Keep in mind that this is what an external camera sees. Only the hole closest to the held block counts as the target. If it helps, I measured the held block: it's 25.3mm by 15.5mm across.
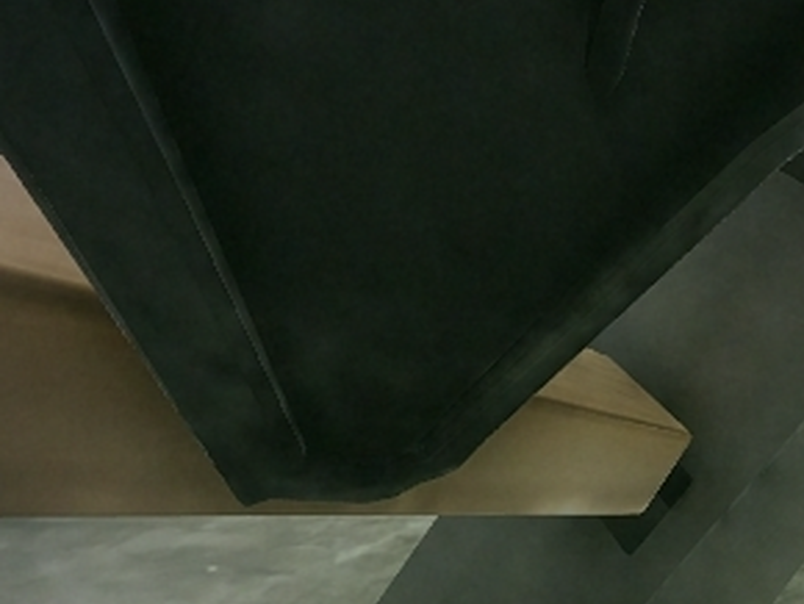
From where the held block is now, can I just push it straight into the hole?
No. Tilt the held block's tail end 7° nearer to the camera, pivoting on its leading end. Roll it 4° clockwise, as seen from its tail end. Shift the held block 5.9 mm toward the bottom of the picture and 4.3 mm further from the camera. Then push it straight in.
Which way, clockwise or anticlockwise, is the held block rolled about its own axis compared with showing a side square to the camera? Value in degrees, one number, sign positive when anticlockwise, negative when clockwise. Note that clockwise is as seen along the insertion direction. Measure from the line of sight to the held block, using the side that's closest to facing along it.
-27
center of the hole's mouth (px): (614, 463)
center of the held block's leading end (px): (625, 430)
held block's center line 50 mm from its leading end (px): (176, 337)
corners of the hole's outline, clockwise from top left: (602, 378), (694, 480), (629, 558), (549, 449)
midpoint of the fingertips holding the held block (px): (434, 364)
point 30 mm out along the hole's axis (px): (457, 448)
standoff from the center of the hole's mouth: 4.1 mm
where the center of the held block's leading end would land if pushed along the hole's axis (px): (639, 433)
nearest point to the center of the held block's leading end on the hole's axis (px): (599, 462)
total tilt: 7°
